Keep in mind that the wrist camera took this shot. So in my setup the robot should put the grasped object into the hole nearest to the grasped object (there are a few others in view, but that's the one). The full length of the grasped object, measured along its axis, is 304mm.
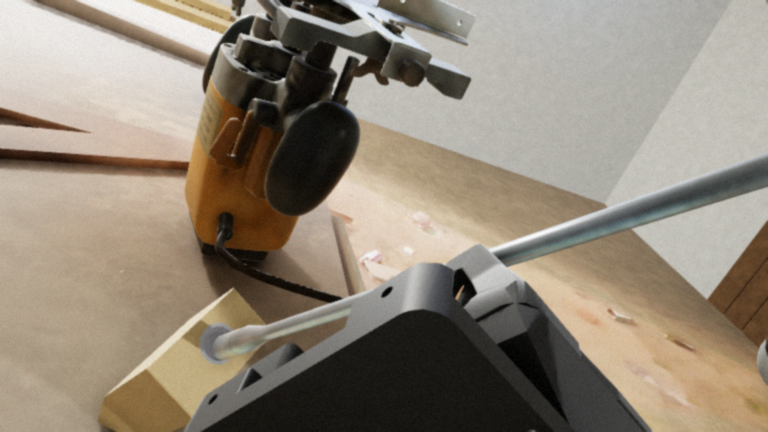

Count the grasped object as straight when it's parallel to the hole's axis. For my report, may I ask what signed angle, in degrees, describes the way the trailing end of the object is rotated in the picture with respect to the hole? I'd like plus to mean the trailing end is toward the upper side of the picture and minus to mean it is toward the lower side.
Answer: -6°
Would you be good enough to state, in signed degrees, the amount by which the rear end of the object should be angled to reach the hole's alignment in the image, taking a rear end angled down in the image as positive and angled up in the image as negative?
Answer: -6°
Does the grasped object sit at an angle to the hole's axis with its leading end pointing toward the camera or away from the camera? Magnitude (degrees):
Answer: Away, 6 deg
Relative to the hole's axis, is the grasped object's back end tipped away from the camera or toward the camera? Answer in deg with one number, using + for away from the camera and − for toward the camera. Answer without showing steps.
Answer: -6
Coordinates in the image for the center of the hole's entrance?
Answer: (218, 343)
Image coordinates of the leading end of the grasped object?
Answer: (224, 347)
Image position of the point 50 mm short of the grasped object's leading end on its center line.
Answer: (269, 330)
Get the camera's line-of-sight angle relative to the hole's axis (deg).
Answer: 33 deg
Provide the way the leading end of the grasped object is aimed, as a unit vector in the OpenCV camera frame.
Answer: [-0.65, 0.32, 0.70]
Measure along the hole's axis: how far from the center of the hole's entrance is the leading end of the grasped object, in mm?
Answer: 3.4 mm
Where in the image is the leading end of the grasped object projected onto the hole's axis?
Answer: (221, 341)
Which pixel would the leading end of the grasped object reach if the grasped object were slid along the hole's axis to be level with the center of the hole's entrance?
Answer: (221, 348)
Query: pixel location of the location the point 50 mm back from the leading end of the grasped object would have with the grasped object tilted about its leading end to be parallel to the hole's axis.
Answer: (272, 317)
